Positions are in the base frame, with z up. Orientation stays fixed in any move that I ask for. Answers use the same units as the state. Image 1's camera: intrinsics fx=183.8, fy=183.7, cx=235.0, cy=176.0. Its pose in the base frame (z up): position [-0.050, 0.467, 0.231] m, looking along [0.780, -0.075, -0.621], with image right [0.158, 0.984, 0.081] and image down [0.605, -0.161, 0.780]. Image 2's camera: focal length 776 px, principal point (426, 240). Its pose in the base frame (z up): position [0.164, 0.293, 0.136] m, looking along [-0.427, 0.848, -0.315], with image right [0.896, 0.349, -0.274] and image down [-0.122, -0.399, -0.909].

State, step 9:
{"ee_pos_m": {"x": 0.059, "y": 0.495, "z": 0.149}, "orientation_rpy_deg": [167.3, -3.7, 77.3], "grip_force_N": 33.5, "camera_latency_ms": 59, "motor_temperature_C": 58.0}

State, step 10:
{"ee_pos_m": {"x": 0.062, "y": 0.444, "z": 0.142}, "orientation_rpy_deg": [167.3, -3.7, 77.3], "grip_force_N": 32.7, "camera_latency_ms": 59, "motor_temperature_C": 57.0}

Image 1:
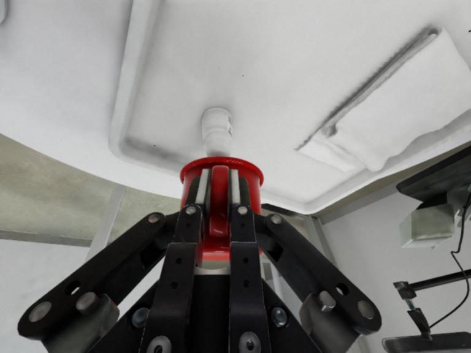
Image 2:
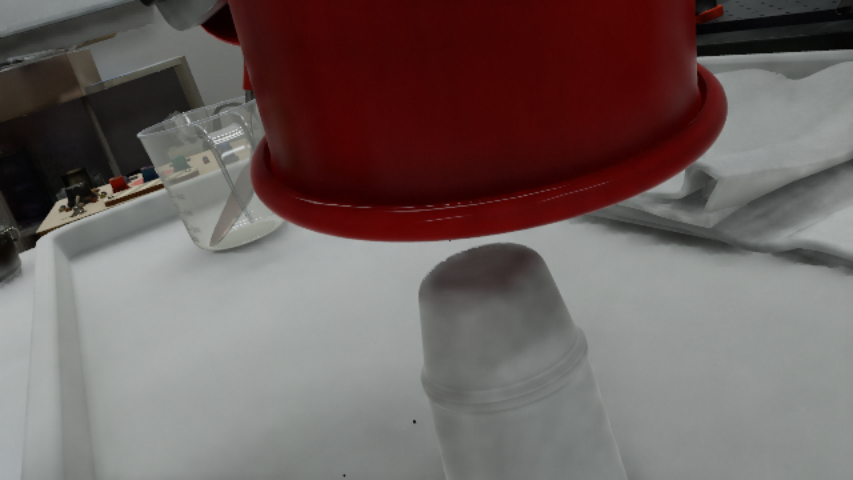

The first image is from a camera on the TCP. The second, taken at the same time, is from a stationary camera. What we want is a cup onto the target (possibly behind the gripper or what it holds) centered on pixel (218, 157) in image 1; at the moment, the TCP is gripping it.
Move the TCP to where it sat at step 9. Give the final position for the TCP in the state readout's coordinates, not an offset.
{"x": 0.059, "y": 0.495, "z": 0.149}
